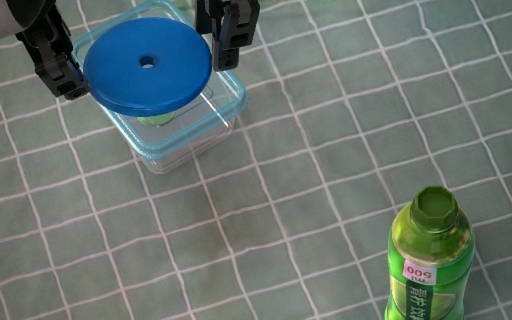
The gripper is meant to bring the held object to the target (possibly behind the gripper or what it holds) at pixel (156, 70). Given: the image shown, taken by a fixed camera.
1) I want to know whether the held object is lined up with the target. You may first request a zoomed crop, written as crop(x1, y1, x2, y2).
crop(0, 0, 310, 310)
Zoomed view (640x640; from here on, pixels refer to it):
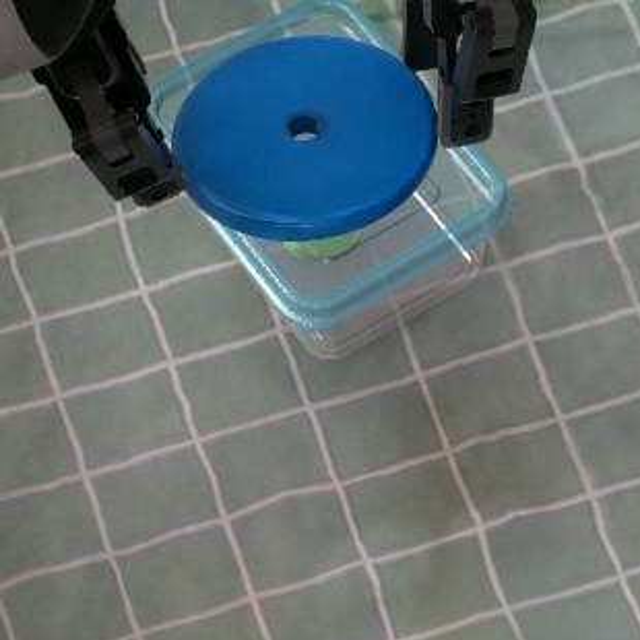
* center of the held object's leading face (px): [306, 145]
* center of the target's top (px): [322, 146]
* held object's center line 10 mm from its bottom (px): [303, 129]
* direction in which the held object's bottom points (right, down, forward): [0.06, 0.64, 0.76]
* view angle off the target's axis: 35.8°
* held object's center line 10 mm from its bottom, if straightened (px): [304, 131]
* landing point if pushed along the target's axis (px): [307, 157]

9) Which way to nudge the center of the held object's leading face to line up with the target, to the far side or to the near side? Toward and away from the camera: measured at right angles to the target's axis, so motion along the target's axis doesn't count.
far side

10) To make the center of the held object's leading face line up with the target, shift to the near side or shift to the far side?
far side

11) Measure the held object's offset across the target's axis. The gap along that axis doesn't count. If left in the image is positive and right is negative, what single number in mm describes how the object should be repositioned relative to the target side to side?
-6.5 mm

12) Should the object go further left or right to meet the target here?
right

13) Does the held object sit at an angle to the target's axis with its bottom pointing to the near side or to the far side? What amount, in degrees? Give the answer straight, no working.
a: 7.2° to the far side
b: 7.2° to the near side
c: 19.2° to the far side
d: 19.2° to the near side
b
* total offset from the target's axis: 8.1 mm
